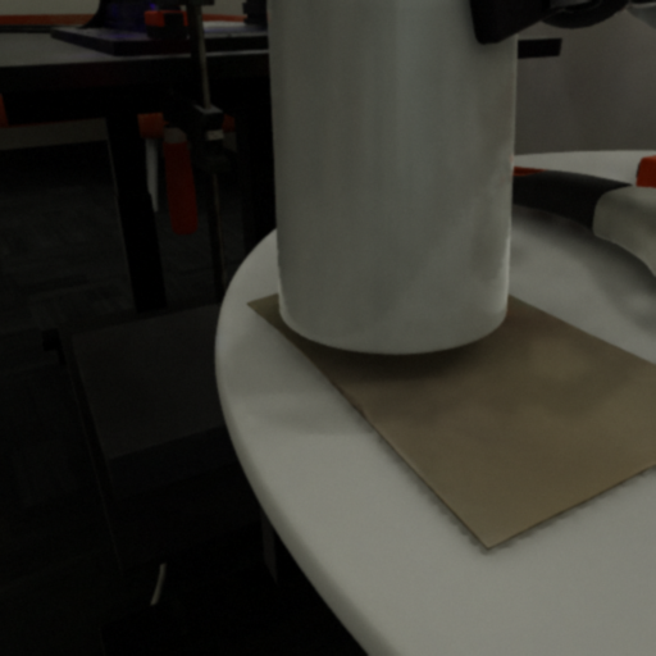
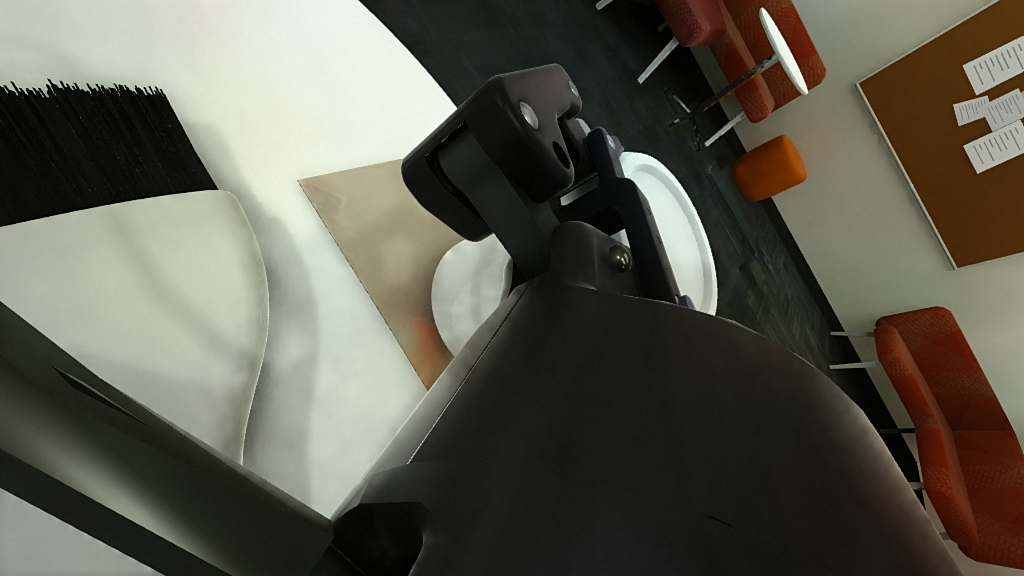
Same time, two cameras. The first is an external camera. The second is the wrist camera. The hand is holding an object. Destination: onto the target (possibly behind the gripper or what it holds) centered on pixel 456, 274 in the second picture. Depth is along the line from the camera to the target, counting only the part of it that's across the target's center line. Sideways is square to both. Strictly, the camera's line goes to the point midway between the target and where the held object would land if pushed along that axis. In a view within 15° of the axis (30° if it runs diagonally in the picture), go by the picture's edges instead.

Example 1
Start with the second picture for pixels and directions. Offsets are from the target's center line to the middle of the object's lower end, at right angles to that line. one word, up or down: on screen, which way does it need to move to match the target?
up
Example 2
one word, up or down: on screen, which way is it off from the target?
down
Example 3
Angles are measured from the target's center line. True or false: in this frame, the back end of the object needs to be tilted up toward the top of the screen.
True
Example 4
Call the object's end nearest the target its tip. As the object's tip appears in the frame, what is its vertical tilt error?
Tip tilted up
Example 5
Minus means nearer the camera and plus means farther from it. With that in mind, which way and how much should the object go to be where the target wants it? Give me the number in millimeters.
-8 mm
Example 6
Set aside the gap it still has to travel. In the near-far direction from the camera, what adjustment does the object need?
Move it nearer the camera.
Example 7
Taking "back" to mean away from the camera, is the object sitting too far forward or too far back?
too far back
